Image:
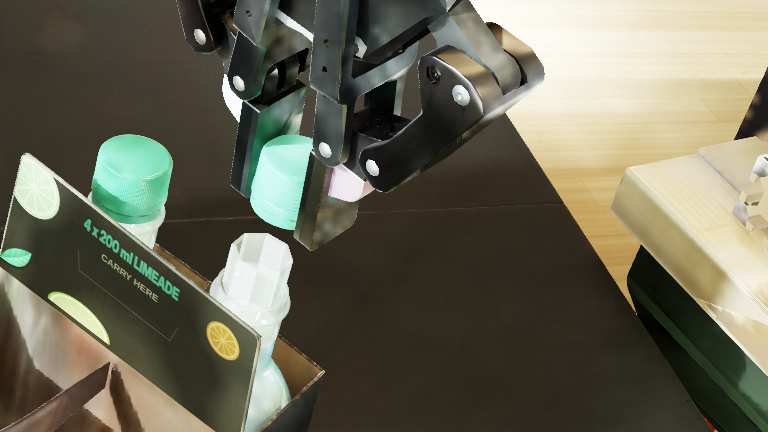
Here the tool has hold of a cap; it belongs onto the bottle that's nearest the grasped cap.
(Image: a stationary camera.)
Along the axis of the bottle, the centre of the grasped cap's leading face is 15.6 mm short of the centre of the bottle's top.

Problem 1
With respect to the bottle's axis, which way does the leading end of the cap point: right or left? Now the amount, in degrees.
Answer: 1 degree right
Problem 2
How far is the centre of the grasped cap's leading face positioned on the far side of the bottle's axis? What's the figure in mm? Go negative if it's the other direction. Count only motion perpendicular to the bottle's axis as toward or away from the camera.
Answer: 7.0
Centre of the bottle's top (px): [262, 252]
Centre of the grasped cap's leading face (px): [288, 205]
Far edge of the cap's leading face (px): [293, 183]
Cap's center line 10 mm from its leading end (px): [294, 181]
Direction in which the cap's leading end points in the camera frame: [-0.23, 0.77, 0.59]
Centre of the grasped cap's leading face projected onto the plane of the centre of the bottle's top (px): [278, 242]
